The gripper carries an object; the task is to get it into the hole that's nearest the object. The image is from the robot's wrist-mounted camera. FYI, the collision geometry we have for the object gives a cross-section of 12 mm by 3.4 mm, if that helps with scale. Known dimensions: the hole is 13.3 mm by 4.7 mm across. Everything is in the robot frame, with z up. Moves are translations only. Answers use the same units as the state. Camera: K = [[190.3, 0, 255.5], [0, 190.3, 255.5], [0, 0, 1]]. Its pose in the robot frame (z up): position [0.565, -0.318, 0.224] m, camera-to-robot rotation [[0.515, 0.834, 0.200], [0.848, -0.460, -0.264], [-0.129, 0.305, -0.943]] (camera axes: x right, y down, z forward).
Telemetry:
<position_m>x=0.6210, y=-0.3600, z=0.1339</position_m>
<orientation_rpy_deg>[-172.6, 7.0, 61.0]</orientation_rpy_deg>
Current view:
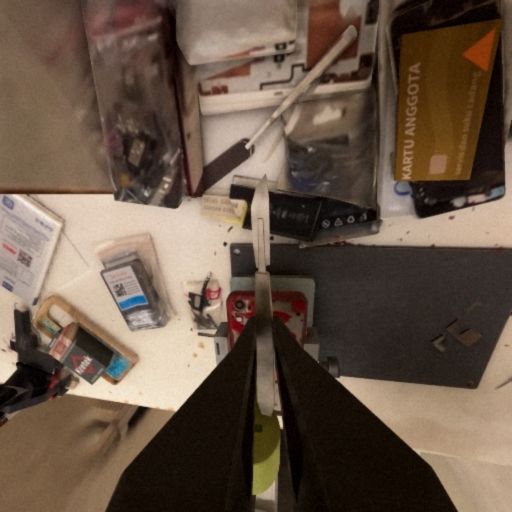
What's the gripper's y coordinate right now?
-0.3600
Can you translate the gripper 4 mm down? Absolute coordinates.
x=0.6210, y=-0.3600, z=0.1299
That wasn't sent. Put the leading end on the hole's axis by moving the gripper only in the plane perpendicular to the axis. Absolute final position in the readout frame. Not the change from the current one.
x=0.6165, y=-0.3678, z=0.1383
